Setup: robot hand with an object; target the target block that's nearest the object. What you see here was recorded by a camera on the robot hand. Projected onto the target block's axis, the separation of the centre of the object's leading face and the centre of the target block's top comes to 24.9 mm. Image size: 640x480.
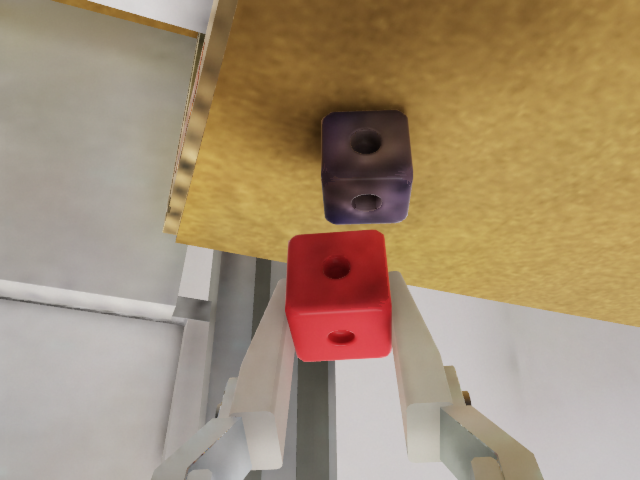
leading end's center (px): (338, 258)
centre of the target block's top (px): (366, 203)
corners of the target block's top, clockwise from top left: (322, 180), (412, 177), (406, 224), (327, 227)
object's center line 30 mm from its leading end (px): (341, 329)
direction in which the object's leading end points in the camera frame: [0.00, -0.76, 0.65]
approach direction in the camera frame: [0.00, -0.86, 0.50]
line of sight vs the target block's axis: 56°
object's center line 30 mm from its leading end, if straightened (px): (340, 336)
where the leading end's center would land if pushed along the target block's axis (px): (337, 202)
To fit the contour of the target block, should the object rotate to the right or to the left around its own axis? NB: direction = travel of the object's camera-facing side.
right
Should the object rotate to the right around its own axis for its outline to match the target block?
yes
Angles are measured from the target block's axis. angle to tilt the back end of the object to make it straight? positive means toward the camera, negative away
-10°
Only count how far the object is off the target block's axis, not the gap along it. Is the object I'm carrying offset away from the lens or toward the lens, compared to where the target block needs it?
It's offset toward the lens.
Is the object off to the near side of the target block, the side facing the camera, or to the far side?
near
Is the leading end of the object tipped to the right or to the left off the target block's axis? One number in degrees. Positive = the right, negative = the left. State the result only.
-1
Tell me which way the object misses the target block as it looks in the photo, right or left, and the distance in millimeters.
Left, 11.3 millimeters
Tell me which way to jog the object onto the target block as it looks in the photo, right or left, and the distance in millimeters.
Right, 11.3 millimeters
